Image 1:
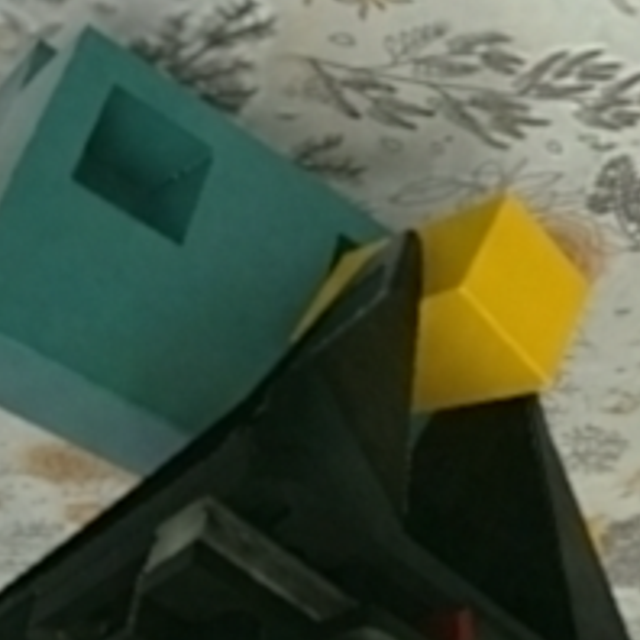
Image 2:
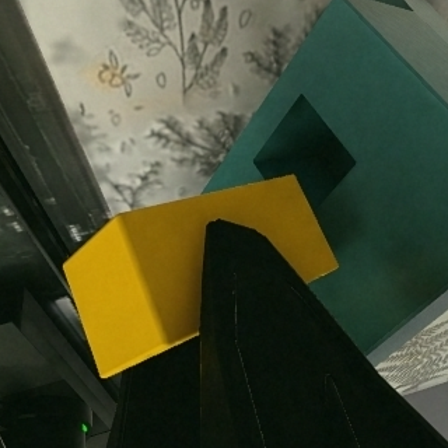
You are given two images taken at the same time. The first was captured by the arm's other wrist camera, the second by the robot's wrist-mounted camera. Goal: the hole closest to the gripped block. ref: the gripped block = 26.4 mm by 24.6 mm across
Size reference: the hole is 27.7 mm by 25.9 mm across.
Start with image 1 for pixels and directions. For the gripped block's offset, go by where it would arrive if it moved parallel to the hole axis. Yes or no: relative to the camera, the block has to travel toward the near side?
No

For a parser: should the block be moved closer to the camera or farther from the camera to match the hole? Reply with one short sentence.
It should be moved farther from the camera.

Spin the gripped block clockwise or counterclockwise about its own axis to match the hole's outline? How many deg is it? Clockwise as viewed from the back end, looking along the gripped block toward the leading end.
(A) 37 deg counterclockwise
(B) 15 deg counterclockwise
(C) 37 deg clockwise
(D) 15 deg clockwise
B

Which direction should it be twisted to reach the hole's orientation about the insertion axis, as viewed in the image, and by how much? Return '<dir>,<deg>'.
counterclockwise,15

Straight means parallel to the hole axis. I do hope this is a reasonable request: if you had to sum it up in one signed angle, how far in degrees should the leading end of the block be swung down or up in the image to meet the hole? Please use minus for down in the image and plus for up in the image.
-2°

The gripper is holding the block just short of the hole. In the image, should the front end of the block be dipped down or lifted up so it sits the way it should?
down

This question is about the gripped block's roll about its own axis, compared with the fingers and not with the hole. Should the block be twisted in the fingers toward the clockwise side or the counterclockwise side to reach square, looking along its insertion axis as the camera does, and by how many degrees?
the counterclockwise side, 3 degrees

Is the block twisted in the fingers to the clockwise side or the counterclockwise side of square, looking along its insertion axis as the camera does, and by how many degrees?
the clockwise side, 3 degrees

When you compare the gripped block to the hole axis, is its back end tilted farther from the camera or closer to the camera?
Closer

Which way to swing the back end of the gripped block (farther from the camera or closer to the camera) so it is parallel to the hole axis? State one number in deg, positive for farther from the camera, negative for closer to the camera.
4

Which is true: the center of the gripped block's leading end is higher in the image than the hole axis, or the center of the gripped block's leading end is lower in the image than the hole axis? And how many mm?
Lower, 6 mm

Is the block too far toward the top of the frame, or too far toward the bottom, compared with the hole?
Too far toward the bottom
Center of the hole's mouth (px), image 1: (371, 305)
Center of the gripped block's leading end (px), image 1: (358, 337)
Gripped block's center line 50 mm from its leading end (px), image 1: (531, 288)
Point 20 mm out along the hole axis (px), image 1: (430, 283)
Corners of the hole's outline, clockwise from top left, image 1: (339, 231), (422, 286), (403, 379), (313, 327)
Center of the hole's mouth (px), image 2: (299, 161)
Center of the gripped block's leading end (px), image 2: (283, 239)
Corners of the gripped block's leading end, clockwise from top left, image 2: (234, 215), (296, 173), (341, 266), (271, 300)
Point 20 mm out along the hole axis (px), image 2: (246, 166)
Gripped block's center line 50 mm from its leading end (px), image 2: (108, 300)
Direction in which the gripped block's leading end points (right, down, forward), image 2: [0.67, -0.10, 0.73]
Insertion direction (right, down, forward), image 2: [0.70, -0.03, 0.71]
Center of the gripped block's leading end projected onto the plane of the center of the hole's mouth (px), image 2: (313, 232)
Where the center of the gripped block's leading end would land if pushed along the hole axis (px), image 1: (323, 349)

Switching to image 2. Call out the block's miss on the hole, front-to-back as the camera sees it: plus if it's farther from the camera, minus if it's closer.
-1 mm

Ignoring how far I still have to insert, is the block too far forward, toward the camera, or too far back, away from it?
It's too far forward.
